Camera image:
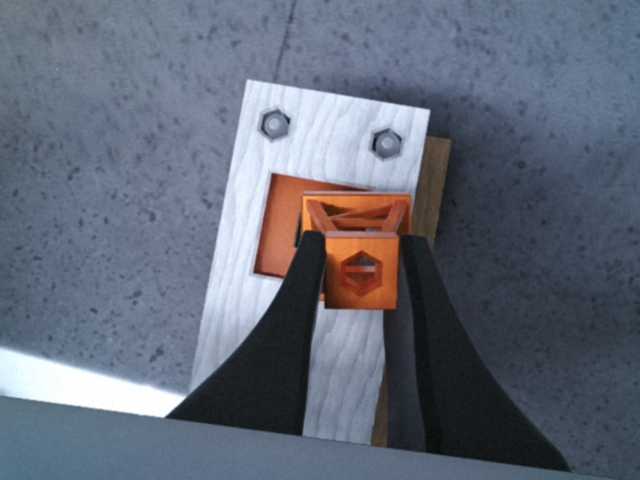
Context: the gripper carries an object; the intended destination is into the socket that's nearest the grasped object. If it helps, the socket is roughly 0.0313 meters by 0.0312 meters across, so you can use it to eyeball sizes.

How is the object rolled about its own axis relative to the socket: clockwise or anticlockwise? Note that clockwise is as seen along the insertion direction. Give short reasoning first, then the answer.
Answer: Across its leading end, its midline runs from (301, 243) to (406, 244)
Matched to the socket, that would run from (302, 234) to (405, 252)
So it's rolled about 10° anticlockwise
Final answer: Anticlockwise
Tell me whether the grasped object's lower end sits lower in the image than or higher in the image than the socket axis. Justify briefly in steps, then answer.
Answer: Leading end at (354, 243), socket at (312, 231)
Gap along the axis ≈ 8.5 mm
Pushed straight in, it lands at (354, 244)
Its miss has a component of 13.2 px toward the bottom of the picture
Scale that way ≈ 3.36 px/mm
Offset = 13.2 / 3.36 = 3.9 mm
Final answer: Lower
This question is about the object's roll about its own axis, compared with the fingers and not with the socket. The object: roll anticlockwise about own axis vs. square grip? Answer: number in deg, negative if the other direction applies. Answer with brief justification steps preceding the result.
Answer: Across its leading end, its midline runs from (301, 243) to (406, 244)
Square in the fingers, that would run from (302, 237) to (406, 249)
So it's rolled about 6° anticlockwise
Final answer: 6
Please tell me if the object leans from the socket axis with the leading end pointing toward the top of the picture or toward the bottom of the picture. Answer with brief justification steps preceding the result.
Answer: Leading end at (354, 243)
30 mm back along its center line: (359, 264)
If it were straight, that would be at (352, 239)
The difference has a component of 25.3 px toward the bottom of the picture
At about 4.1 px/mm, that's 25.3 / 4.1 = 6.2 mm
Its tail end leans asin(6.2 / 30) = 12° that way, so its leading end points toward the top of the picture
Final answer: Up
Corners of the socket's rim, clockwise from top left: (269, 169), (375, 188), (355, 294), (250, 274)
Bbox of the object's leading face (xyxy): [301, 190, 408, 295]
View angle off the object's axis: 10°
